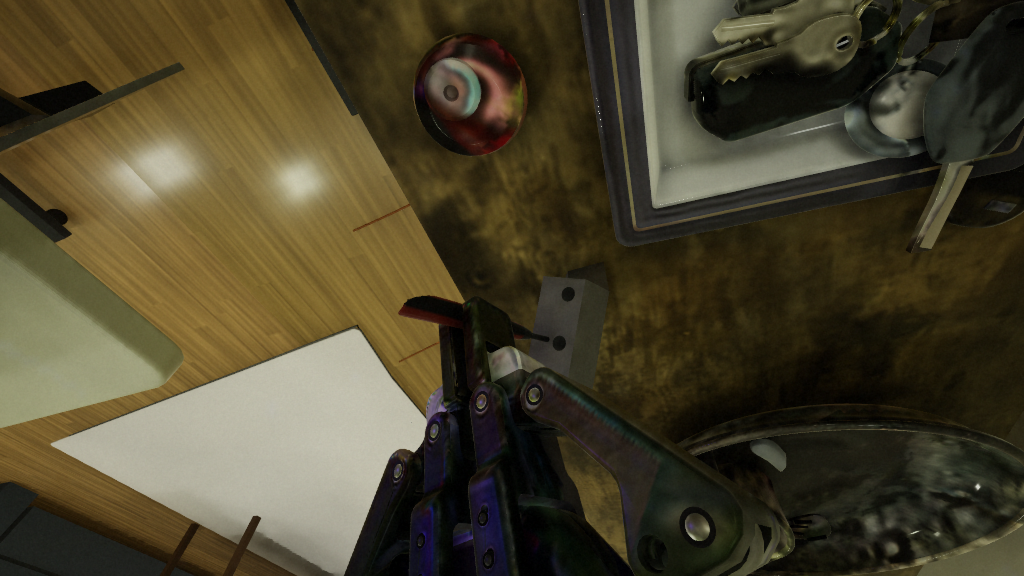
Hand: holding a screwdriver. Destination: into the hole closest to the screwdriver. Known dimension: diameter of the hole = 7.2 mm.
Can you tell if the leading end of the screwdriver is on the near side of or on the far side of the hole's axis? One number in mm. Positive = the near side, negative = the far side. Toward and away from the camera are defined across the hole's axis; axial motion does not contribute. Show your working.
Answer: Leading end at (547, 339), hole at (559, 343)
Gap along the axis ≈ 0.0 mm
Pushed straight in, it lands at (547, 339)
Its miss has a component of 12.6 px to the far side
Scale that way ≈ 1.8 px/mm
Offset = 12.6 / 1.8 = 7.0 mm
=> -7.0

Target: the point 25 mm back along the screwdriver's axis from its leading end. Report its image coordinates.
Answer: (517, 332)

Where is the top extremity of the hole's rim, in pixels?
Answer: (560, 335)

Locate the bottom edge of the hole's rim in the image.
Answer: (557, 350)

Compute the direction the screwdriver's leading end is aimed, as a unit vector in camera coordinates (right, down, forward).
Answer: [0.58, 0.22, 0.78]

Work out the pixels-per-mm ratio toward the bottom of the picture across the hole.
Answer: 2.1

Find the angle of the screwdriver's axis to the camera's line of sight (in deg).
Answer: 32

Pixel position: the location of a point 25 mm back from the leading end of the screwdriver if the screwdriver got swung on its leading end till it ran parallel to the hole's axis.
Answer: (517, 333)
